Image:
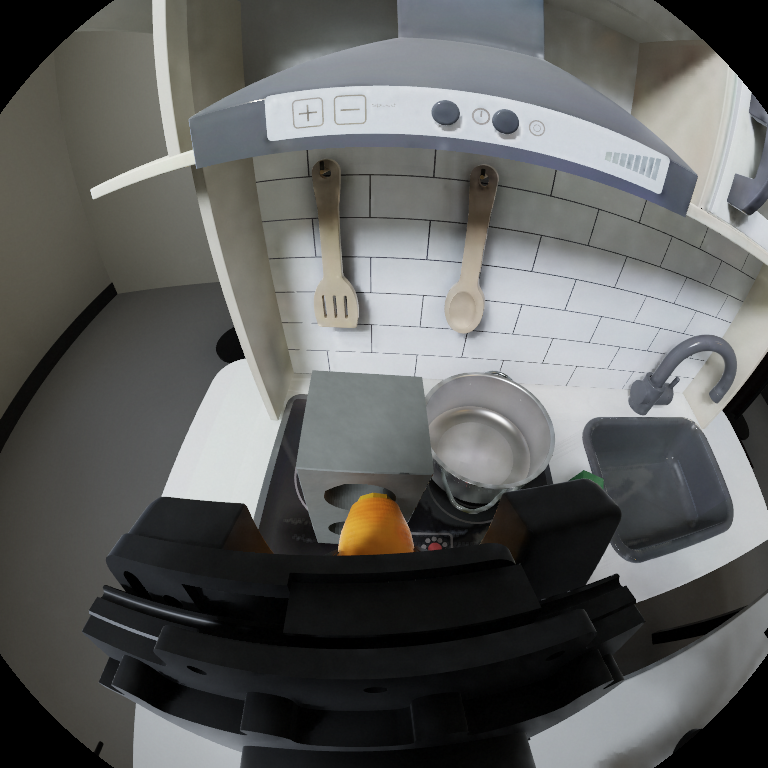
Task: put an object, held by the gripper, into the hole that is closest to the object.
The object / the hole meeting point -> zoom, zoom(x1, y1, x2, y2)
zoom(280, 430, 470, 620)
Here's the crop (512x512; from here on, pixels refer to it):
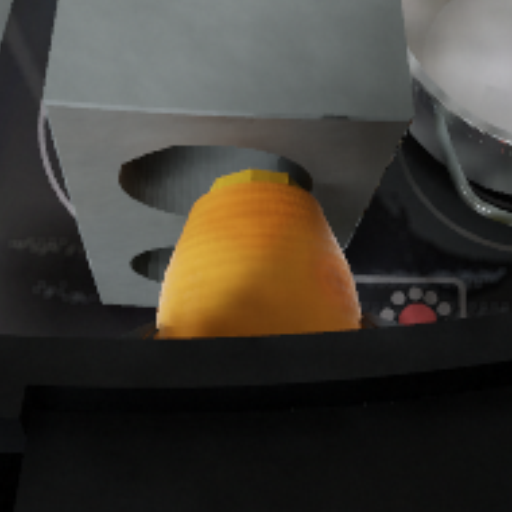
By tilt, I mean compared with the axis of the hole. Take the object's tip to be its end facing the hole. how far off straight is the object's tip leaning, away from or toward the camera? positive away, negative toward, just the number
+8°
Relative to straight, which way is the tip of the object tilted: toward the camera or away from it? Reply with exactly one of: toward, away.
away
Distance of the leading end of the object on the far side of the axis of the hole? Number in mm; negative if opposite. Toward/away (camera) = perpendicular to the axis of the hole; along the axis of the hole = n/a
-0.7
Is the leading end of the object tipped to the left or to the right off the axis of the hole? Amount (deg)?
left, 1°
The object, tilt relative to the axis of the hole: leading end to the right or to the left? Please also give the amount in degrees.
left, 1°
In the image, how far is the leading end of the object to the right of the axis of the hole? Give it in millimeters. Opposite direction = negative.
+7.9
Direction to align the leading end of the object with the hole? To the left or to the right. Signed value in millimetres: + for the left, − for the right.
+7.9
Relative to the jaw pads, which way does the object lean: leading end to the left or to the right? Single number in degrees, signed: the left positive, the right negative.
-1
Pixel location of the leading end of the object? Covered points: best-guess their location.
[254, 192]
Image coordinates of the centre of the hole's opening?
[214, 185]
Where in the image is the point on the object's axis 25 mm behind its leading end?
[258, 308]
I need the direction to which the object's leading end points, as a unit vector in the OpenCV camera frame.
[-0.04, -0.63, 0.78]
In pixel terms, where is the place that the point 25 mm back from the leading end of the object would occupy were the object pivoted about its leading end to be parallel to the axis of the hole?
[255, 314]
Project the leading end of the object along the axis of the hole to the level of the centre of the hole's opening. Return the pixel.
[254, 184]
